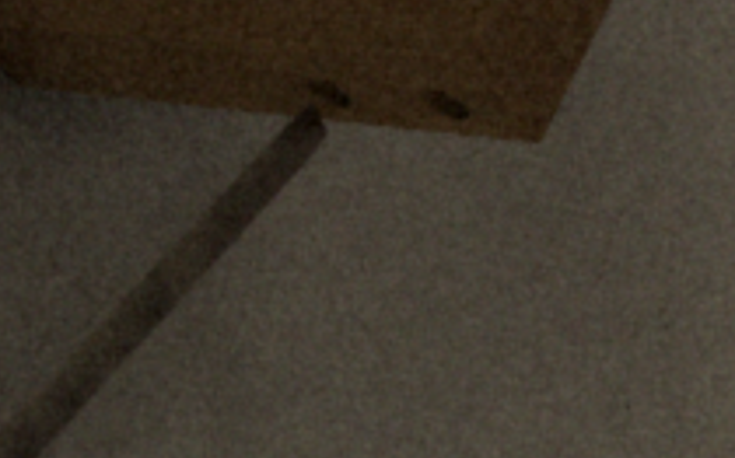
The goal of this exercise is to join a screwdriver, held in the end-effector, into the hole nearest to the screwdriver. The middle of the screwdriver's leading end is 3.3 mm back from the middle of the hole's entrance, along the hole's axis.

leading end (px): (319, 118)
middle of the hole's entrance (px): (329, 93)
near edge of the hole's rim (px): (333, 85)
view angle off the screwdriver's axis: 58°
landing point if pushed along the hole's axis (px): (331, 95)
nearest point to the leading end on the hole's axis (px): (316, 116)
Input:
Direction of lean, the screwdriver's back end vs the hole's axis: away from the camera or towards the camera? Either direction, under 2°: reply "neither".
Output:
towards
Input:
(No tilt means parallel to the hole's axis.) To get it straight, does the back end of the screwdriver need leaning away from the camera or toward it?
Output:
Away from the camera
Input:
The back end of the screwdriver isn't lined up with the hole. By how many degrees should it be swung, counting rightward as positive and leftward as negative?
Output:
+12°
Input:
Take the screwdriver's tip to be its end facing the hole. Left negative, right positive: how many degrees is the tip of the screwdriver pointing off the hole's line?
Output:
12°
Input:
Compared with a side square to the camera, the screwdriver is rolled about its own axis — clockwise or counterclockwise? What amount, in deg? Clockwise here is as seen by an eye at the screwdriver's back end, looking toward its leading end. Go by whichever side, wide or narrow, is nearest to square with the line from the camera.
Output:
Can't tell exactly from this view: probably between 50° clockwise and 9° clockwise. I'd look again from closer, or from another side.
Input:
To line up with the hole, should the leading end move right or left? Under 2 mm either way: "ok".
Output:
ok
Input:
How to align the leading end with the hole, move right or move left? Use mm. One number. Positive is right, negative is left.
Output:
-0.4
